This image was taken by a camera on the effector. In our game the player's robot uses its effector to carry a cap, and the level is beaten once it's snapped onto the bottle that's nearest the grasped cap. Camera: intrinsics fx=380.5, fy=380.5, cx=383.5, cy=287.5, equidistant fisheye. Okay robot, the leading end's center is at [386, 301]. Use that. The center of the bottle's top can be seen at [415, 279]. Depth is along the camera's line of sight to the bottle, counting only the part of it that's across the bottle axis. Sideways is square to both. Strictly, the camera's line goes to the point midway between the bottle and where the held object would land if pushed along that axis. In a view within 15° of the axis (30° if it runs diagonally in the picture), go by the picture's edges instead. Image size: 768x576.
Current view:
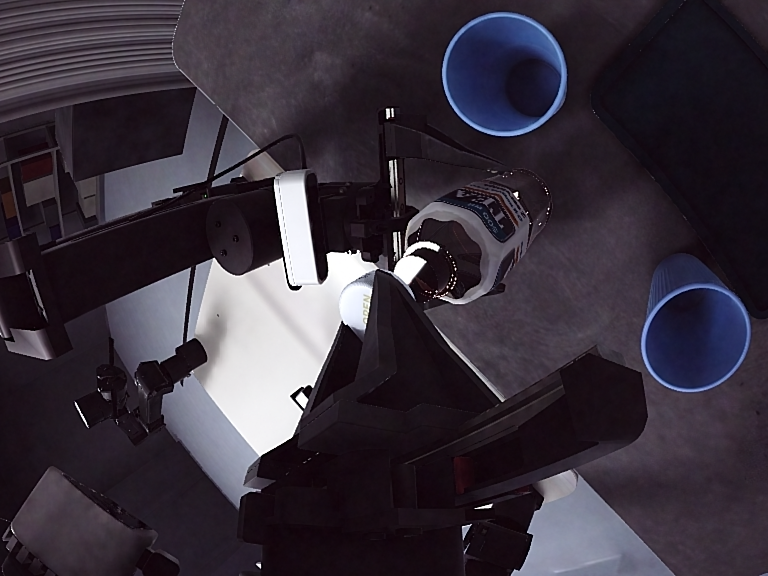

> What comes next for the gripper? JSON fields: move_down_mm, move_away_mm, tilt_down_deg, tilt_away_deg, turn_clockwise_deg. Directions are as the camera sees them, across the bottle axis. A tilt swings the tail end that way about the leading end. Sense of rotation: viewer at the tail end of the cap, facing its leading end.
{"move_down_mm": -0.4, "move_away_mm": 0.0, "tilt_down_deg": 0, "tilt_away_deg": 0, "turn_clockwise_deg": 0}
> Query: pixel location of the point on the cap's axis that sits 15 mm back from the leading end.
[366, 316]
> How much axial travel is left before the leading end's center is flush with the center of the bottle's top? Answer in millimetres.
25 mm
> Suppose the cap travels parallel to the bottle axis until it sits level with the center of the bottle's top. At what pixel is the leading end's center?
[415, 280]
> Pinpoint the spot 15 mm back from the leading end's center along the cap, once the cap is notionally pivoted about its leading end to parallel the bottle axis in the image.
[366, 316]
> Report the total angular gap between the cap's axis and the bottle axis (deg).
0°
